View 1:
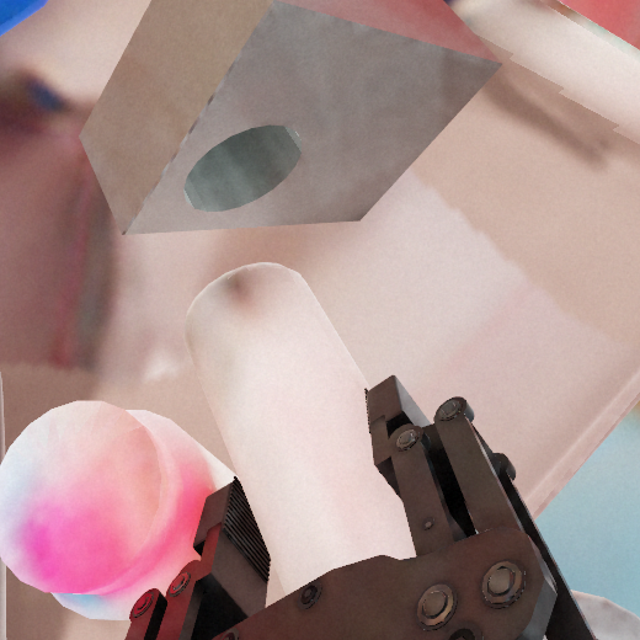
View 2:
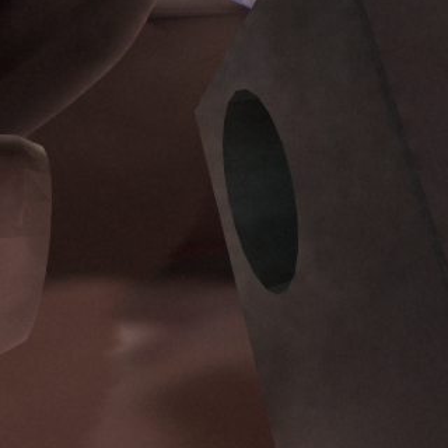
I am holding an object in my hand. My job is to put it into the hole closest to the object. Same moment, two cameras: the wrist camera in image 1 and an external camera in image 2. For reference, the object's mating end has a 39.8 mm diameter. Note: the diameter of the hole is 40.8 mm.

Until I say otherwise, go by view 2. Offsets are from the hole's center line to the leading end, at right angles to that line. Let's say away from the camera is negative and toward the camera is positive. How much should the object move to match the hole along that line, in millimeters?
+23.6 mm
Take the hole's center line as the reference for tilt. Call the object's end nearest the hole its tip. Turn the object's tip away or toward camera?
toward
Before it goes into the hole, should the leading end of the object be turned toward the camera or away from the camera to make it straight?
toward
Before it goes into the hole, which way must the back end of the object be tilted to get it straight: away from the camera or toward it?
The back end must be tilted 7° away from the camera.
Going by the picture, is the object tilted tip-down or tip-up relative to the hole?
tip-down
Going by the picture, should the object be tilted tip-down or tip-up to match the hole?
tip-up
